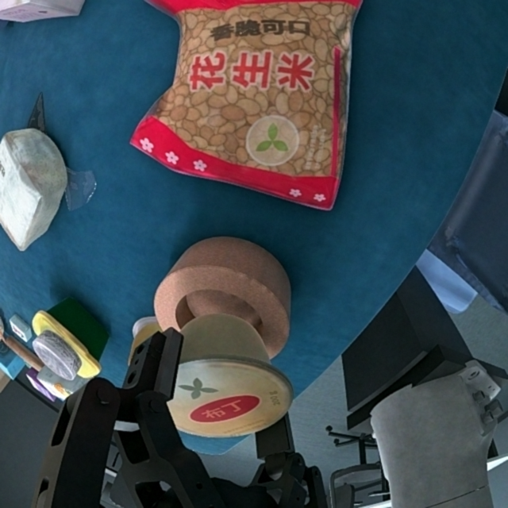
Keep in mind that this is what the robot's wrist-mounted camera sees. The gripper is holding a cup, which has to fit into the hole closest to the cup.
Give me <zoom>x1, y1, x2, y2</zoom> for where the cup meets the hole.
<zoom>90, 210, 310, 430</zoom>
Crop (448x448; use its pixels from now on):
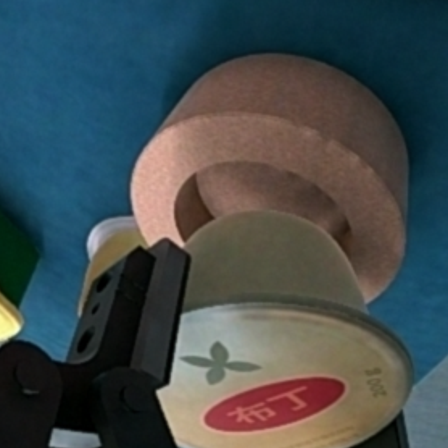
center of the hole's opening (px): [260, 235]
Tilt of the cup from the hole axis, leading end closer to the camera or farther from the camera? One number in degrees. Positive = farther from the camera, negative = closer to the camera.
9.5
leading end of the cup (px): [261, 272]
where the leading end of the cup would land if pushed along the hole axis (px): [271, 244]
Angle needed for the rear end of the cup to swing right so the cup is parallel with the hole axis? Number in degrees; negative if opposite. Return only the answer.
-12.4
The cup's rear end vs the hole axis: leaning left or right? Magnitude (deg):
right, 12.4 degrees
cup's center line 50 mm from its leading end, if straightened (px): [218, 405]
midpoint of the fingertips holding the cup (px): [273, 333]
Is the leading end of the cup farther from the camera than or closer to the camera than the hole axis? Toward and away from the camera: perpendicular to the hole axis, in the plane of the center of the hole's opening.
farther
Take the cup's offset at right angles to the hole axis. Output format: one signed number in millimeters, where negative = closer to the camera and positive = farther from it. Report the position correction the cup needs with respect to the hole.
-2.2
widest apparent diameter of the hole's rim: 185 px
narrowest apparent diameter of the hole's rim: 126 px
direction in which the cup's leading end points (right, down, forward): [-0.12, -0.40, 0.91]
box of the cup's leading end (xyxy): [180, 207, 343, 324]
